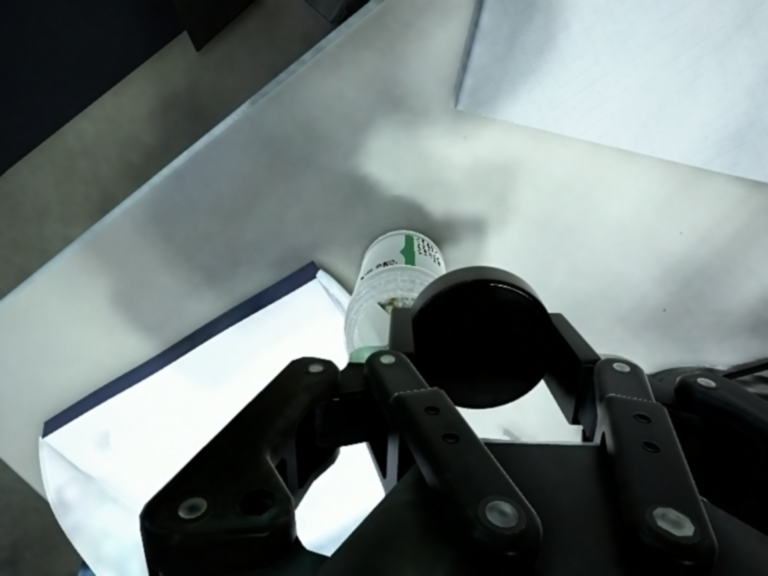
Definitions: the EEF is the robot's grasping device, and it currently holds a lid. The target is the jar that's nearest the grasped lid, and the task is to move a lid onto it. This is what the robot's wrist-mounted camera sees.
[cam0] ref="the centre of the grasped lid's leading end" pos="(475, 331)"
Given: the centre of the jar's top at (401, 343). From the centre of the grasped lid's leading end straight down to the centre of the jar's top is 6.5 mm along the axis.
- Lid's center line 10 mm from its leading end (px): (479, 344)
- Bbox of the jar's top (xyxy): [345, 290, 458, 392]
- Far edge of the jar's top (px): (410, 392)
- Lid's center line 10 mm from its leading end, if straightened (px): (479, 342)
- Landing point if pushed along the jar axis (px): (472, 324)
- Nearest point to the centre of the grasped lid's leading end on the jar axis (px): (401, 351)

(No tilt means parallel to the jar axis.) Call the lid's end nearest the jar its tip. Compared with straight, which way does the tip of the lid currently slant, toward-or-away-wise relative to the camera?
Toward the camera

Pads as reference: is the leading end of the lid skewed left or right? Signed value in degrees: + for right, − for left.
2

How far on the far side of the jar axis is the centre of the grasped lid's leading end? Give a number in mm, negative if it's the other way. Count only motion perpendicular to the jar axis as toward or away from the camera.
-3.8

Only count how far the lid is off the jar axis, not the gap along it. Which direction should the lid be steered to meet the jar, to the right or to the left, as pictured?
It should be steered to the left.

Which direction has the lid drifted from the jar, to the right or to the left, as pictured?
It has drifted to the right.
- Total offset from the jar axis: 27.7 mm
